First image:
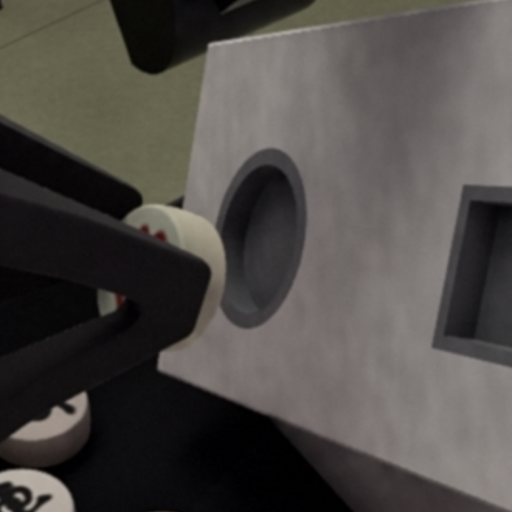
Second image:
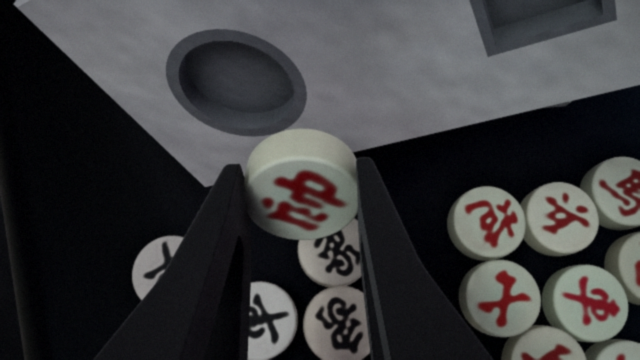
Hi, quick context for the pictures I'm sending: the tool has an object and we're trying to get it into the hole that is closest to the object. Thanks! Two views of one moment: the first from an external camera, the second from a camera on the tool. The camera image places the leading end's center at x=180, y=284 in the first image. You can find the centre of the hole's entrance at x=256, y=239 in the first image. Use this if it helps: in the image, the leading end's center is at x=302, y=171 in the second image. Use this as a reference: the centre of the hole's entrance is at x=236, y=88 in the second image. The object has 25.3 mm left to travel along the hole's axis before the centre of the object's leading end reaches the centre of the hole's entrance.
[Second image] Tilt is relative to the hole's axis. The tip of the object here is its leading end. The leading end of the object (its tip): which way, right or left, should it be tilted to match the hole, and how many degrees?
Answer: Right, 4.9°

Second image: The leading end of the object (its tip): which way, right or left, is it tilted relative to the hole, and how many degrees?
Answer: Left, 4.9°

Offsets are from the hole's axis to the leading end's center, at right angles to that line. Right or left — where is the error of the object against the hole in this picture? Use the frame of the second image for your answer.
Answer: Right

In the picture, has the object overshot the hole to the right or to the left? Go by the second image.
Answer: It has overshot to the right.
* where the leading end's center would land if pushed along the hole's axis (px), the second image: x=316, y=96
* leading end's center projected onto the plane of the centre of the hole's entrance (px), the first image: x=294, y=298
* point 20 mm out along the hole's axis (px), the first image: x=171, y=226
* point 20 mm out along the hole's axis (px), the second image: x=218, y=144
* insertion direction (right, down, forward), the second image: [0.12, -0.79, 0.60]
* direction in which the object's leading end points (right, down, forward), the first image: [0.82, 0.12, 0.57]
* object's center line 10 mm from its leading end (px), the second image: x=302, y=201

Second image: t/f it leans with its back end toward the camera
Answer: true

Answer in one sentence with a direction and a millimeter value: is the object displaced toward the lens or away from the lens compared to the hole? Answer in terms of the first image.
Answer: It is displaced 19 mm toward the lens.

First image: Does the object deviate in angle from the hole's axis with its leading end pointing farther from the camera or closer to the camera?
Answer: farther
